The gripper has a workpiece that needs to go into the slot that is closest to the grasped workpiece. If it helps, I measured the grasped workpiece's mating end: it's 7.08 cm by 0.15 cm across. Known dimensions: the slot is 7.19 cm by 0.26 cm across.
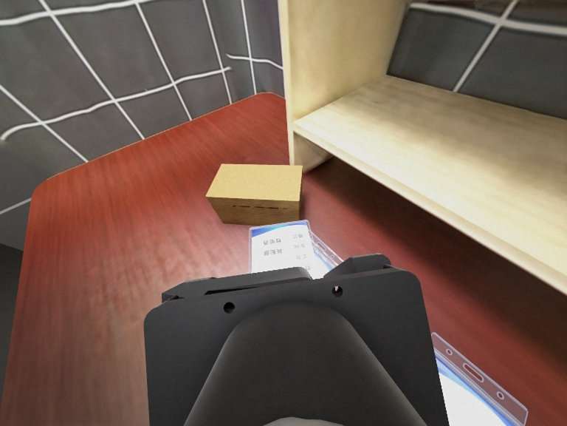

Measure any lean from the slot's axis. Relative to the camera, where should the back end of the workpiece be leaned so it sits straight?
Away from the camera
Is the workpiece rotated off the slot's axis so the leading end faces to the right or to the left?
Left
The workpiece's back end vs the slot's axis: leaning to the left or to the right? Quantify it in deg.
12.5° right
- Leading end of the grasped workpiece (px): (278, 223)
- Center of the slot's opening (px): (259, 207)
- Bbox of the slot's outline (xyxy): [232, 205, 287, 209]
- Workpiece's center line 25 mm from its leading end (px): (281, 241)
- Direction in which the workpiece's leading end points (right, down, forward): [-0.12, -0.75, 0.66]
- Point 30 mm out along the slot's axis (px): (254, 227)
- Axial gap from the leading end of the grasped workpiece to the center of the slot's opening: 21 mm
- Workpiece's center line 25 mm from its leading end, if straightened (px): (275, 242)
